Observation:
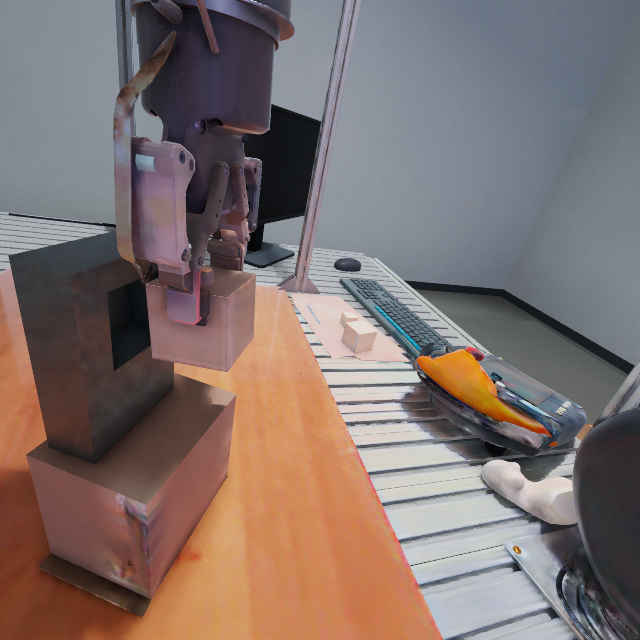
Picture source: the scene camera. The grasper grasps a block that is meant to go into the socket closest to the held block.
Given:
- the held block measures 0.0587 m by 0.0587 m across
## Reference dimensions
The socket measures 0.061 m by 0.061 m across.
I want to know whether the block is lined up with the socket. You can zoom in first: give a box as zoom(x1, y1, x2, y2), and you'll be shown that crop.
zoom(70, 210, 290, 430)
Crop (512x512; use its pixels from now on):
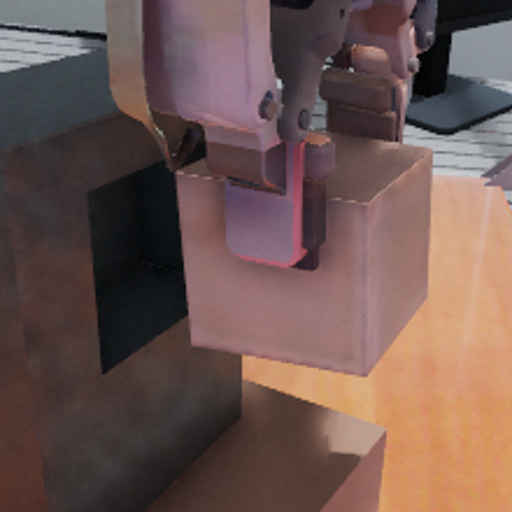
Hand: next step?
Tilt the block's back end 7 degrees down in the image, pivoting on its leading end. Shift the block 12 mm down in the image and 15 mm closer to the camera. Then push it straight in.
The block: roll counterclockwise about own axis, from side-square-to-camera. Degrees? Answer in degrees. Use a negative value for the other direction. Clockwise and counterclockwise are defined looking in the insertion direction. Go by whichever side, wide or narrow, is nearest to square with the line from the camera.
26
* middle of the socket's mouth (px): [167, 247]
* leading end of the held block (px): [235, 228]
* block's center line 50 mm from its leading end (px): [376, 252]
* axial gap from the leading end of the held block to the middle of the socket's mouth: 11 mm
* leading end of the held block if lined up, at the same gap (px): [197, 257]
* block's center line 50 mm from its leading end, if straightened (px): [371, 269]
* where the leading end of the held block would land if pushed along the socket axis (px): [206, 220]
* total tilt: 7 degrees
